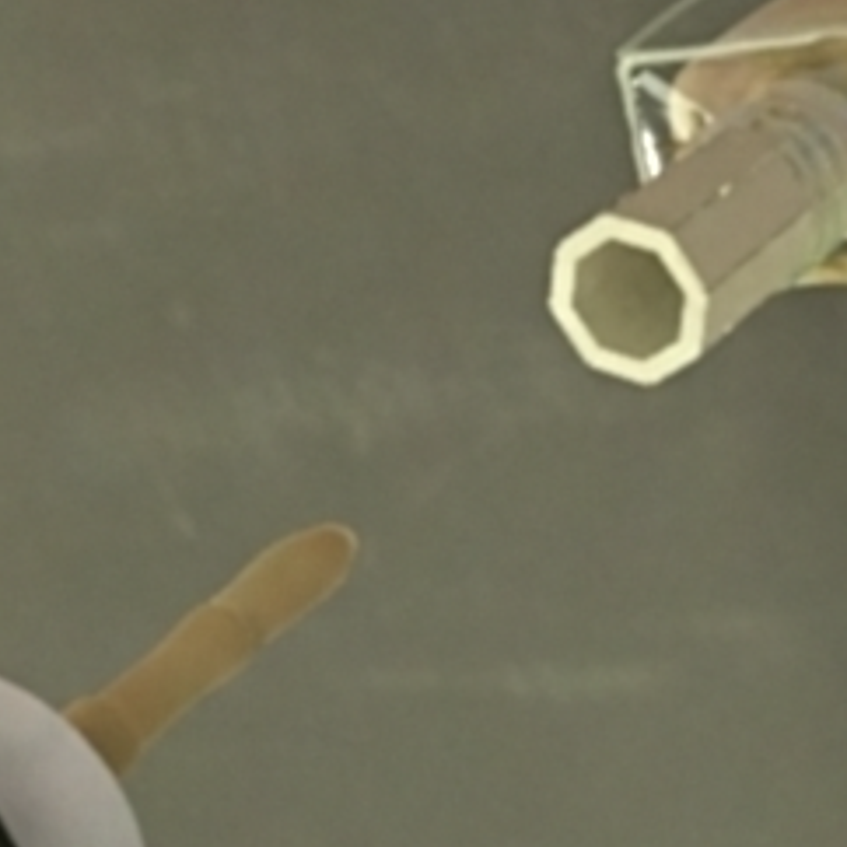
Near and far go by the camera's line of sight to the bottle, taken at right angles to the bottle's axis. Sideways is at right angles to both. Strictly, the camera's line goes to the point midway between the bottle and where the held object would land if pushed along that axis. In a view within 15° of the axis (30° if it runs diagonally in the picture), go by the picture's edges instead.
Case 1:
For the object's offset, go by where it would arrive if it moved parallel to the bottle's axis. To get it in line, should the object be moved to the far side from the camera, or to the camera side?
To the far side from the camera, 5 mm.
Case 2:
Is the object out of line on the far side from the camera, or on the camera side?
On the camera side, 5 mm.
